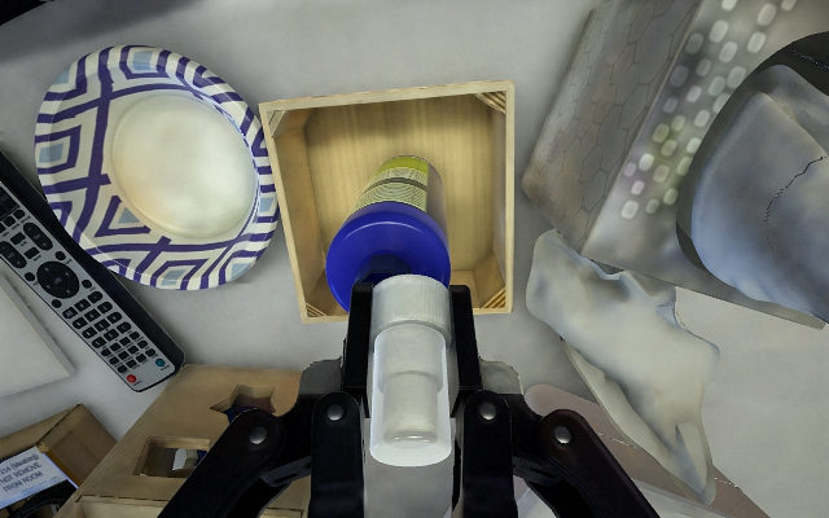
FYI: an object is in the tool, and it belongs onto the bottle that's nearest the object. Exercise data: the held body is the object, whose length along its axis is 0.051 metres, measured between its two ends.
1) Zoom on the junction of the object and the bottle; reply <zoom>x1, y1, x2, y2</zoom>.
<zoom>240, 198, 560, 518</zoom>
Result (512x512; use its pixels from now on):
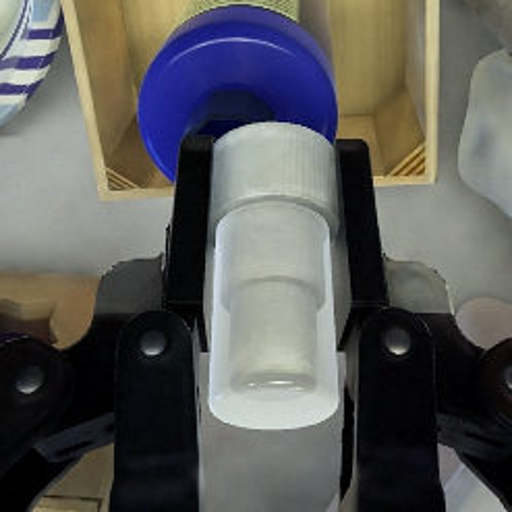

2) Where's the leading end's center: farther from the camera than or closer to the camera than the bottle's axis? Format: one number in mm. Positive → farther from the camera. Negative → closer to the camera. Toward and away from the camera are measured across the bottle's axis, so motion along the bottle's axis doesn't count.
-4

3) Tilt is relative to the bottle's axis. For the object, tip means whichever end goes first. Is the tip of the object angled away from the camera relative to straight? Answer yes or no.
no

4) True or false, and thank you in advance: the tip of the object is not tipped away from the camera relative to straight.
True

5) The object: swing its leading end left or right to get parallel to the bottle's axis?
right

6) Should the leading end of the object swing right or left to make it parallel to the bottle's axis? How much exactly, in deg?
right, 7 degrees

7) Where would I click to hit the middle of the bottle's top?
(228, 156)

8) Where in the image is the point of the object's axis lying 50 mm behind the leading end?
(273, 404)

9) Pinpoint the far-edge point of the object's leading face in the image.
(261, 198)

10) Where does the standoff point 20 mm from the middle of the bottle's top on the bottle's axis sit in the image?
(217, 202)

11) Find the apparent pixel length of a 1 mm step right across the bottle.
4.5

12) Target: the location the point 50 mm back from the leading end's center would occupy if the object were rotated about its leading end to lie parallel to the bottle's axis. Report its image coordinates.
(255, 318)

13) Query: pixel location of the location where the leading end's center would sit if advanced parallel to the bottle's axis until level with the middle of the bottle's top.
(273, 148)
